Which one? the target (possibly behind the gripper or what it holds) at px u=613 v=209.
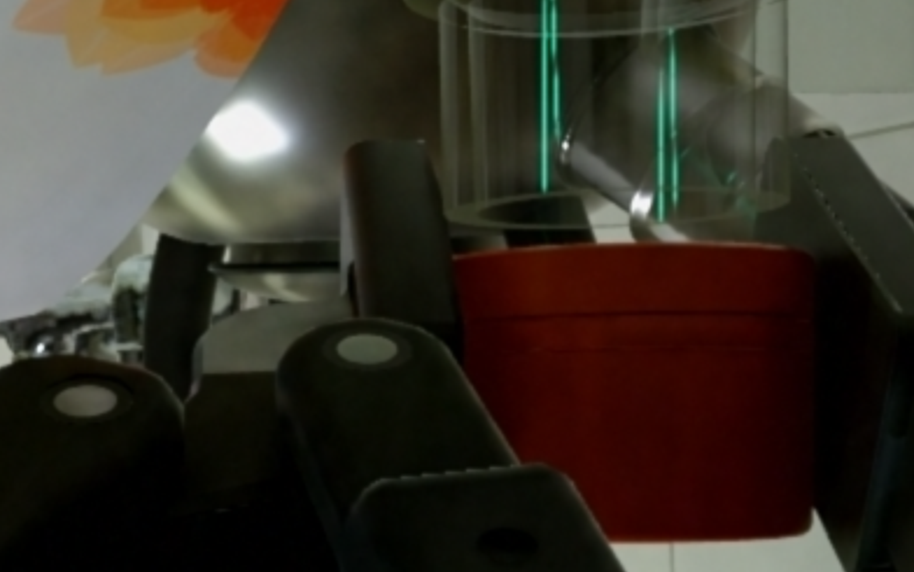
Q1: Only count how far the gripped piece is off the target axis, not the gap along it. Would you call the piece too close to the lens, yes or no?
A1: No
